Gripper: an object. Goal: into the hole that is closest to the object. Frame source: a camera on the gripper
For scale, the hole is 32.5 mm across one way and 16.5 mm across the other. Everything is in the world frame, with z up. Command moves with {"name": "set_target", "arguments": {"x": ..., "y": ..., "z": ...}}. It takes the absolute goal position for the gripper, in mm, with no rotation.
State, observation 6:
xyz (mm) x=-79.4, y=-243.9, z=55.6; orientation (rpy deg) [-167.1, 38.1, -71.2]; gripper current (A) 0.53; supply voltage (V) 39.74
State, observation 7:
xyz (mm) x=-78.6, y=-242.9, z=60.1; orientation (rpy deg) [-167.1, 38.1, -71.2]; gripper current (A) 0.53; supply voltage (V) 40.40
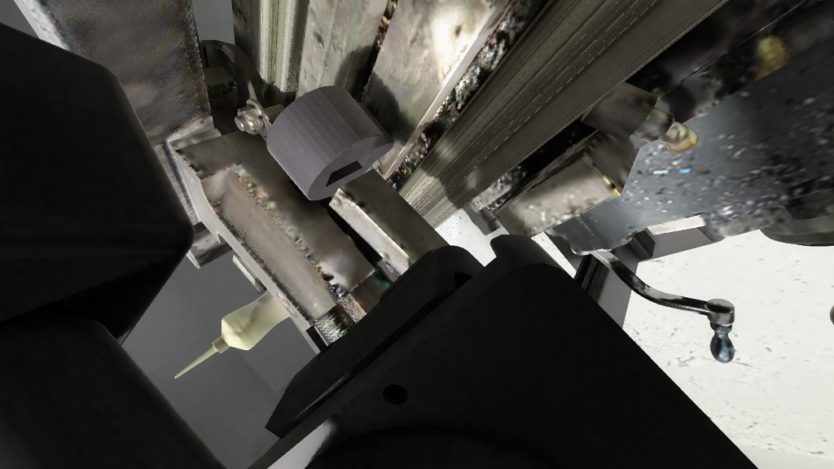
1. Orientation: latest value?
[-167.1, 38.1, -71.2]
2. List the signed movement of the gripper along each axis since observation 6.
x=0.8, y=1.0, z=4.5
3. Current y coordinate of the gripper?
-242.9
